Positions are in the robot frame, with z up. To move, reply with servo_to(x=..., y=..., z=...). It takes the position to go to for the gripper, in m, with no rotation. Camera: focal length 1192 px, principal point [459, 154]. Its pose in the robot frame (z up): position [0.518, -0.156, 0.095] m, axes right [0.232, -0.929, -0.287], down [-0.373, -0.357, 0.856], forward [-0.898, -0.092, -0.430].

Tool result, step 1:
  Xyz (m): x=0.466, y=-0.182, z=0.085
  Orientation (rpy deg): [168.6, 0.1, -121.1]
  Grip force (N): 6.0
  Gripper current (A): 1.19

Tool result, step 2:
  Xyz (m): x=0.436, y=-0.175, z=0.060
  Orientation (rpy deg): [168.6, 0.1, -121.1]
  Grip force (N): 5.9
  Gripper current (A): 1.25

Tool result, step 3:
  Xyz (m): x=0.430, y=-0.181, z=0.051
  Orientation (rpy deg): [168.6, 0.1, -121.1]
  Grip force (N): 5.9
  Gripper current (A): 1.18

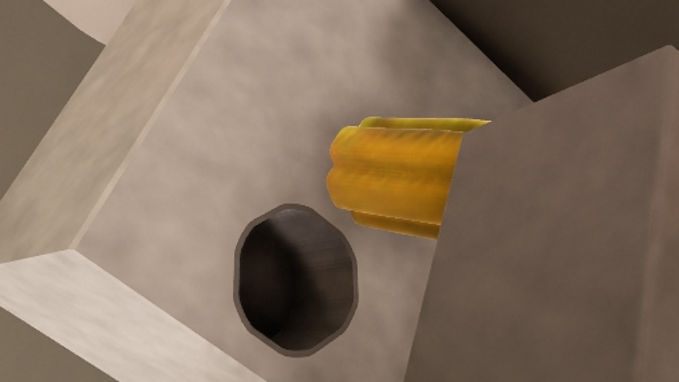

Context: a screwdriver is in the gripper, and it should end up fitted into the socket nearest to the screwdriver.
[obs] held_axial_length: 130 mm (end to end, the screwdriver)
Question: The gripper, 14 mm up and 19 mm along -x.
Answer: servo_to(x=0.411, y=-0.181, z=0.065)
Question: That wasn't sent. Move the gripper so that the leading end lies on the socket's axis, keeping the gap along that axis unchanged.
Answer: servo_to(x=0.426, y=-0.188, z=0.059)
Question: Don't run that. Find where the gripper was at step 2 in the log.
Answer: x=0.436, y=-0.175, z=0.060
